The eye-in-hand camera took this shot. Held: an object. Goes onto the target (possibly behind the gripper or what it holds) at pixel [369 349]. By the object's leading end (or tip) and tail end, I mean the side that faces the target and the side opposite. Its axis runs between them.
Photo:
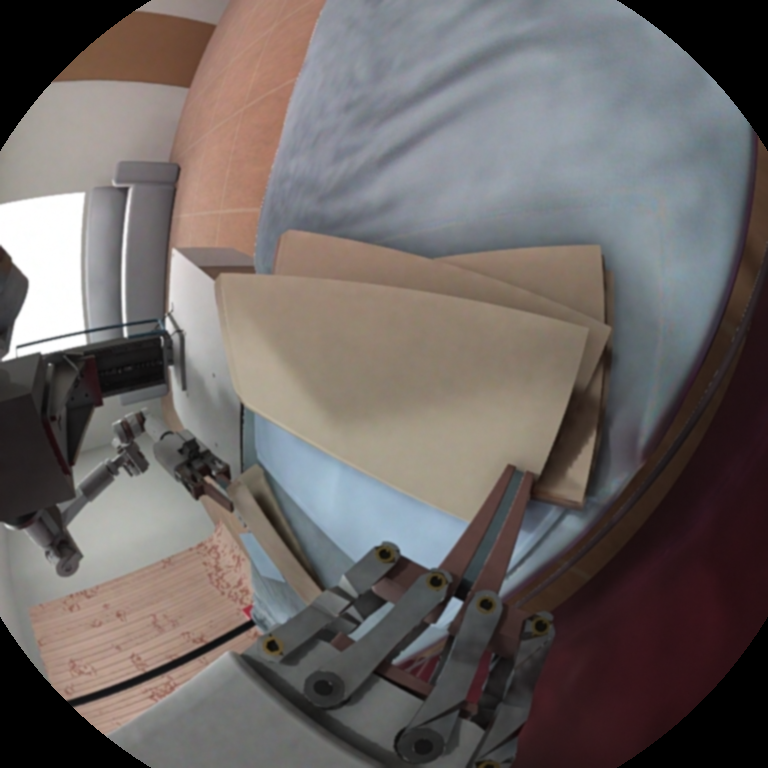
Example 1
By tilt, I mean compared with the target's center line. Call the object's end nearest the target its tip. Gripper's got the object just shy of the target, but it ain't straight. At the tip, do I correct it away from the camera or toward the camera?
Toward
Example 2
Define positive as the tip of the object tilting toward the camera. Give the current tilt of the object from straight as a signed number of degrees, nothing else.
-2
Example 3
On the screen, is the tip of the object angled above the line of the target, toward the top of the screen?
Yes
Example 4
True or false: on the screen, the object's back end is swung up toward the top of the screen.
False
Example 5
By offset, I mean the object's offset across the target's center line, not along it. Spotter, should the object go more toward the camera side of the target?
Yes
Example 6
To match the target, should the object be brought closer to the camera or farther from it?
Closer
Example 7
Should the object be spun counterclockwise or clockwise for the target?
Clockwise
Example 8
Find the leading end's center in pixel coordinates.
[329, 381]
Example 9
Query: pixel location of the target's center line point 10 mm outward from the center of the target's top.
[358, 351]
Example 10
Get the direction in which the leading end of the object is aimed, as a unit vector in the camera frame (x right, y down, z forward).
[0.56, -0.41, 0.72]
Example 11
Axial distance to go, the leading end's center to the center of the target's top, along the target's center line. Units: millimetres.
26 mm
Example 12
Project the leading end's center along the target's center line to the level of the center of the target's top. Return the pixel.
[361, 373]
